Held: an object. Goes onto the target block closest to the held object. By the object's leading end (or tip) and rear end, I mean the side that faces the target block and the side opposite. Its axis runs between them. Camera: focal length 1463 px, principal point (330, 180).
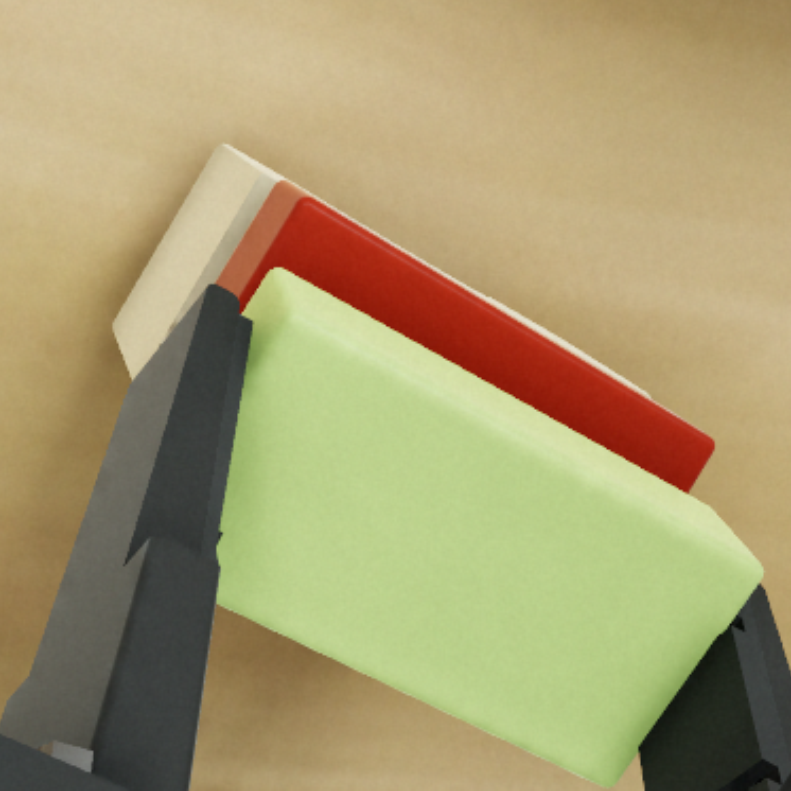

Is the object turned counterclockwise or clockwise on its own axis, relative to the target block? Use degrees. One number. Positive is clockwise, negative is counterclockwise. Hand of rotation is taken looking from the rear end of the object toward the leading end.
-1
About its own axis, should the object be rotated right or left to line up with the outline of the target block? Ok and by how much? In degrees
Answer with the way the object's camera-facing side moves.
Right, 1°
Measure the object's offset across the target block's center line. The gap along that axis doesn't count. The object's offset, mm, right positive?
-4.4 mm
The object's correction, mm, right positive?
4.4 mm
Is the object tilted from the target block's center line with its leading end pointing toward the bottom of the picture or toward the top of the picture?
Up
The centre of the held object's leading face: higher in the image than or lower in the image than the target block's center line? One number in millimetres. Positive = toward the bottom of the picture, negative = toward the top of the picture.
5.4
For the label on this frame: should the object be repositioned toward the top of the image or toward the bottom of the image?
Top
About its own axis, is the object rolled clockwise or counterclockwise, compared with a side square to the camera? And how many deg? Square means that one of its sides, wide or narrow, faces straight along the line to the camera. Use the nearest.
Counterclockwise, 32°
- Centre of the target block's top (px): (456, 438)
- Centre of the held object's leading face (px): (429, 500)
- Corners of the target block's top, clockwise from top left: (304, 191), (726, 443), (593, 663), (157, 434)
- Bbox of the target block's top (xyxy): [157, 191, 726, 663]
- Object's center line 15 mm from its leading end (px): (464, 569)
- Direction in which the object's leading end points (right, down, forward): [-0.17, -0.25, 0.95]
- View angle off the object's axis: 30°
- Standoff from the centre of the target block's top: 4.2 mm
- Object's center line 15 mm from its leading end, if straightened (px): (474, 553)
